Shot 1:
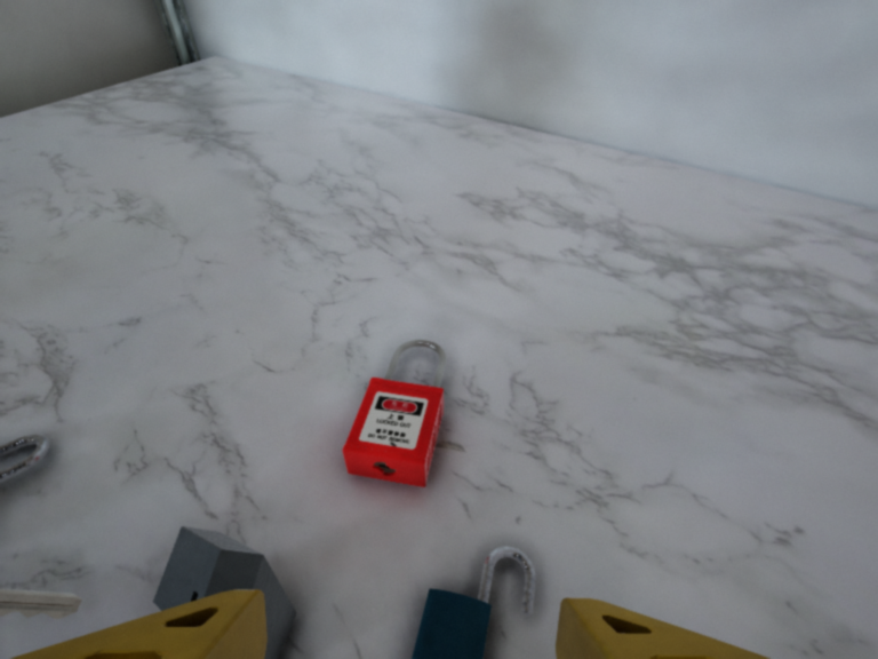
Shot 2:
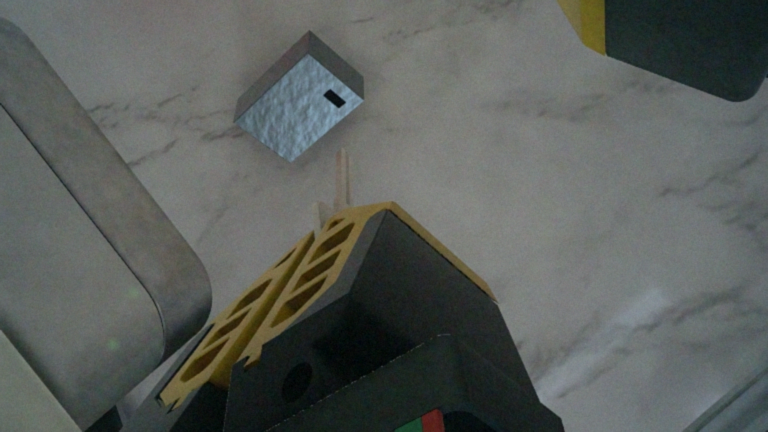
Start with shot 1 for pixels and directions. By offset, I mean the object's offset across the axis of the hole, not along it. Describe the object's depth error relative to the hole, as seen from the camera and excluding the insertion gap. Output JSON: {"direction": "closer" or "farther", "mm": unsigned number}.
{"direction": "closer", "mm": 3.7}
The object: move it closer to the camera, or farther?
Farther
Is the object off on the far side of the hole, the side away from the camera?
No
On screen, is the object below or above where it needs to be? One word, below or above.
below
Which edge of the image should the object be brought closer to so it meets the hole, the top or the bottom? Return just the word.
top
